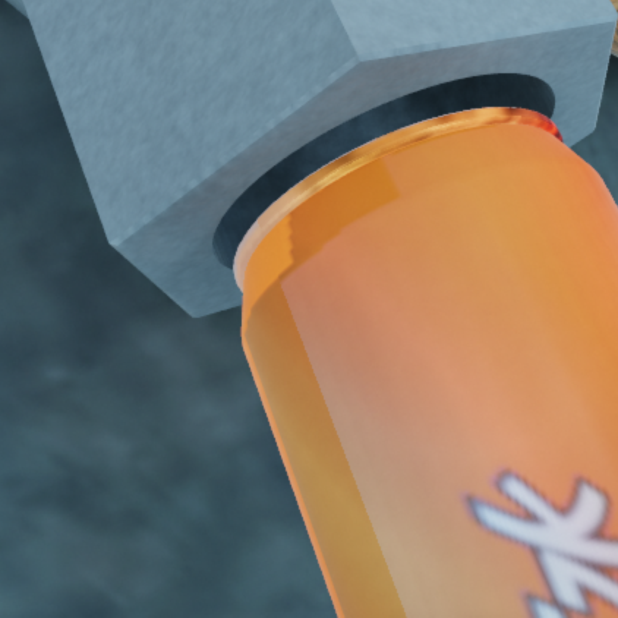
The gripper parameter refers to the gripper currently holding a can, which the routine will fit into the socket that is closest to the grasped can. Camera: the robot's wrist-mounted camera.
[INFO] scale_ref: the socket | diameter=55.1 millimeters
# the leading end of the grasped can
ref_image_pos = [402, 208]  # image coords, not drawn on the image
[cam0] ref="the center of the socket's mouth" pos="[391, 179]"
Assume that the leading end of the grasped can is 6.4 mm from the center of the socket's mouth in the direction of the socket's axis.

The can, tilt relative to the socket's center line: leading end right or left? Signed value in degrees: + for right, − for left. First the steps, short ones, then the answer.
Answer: Leading end at [402, 208]
50 mm back along its center line: [558, 553]
If it were straight, that would be at [566, 550]
The difference has a component of 8.2 px left
At about 8.13 px/mm, that's 8.2 / 8.13 = 1.0 mm
Its rear end leans asin(1.0 / 50) = 1° that way, so its leading end points right
Answer: 1

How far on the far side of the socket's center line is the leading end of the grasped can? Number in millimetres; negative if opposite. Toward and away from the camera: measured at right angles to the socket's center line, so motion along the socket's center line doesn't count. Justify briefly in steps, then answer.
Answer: Leading end at [402, 208], socket at [391, 179]
Gap along the axis ≈ 6.4 mm
Pushed straight in, it lands at [384, 170]
Its miss has a component of 11.9 px closer to the camera
Scale that way ≈ 2.31 px/mm
Offset = 11.9 / 2.31 = 5.2 mm
Answer: -5.2

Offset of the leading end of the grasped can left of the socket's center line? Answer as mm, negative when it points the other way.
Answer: 0.3

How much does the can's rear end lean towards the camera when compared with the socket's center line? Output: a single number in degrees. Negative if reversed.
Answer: 4
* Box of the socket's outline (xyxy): [212, 73, 554, 273]
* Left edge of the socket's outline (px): [220, 263]
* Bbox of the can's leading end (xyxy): [233, 105, 558, 297]
